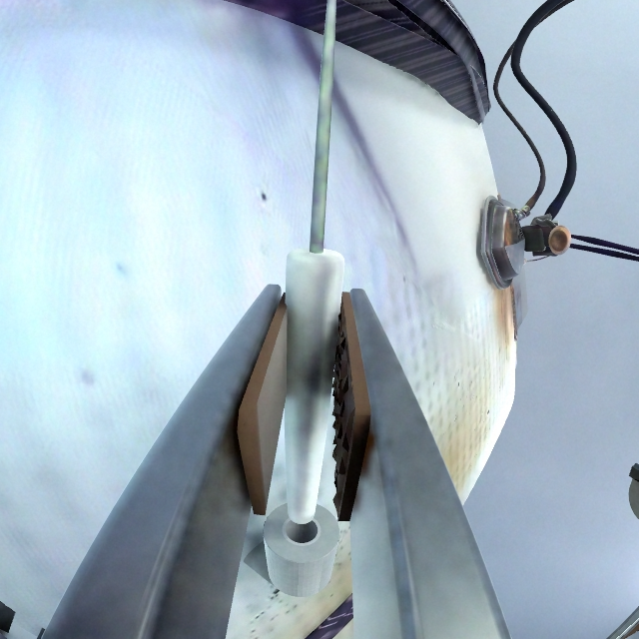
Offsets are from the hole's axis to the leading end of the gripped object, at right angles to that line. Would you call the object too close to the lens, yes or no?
Yes
